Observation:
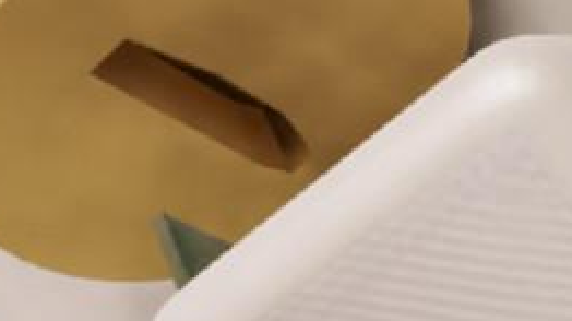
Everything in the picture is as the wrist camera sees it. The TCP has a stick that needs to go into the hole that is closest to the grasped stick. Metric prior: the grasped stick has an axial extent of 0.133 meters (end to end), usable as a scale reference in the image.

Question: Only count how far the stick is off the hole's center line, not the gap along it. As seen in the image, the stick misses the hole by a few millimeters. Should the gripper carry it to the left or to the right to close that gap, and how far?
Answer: To the right, 4.2 mm
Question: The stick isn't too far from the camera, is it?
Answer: Yes, it is.
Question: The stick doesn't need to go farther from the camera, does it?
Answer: No, it doesn't.
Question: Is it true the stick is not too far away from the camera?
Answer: No
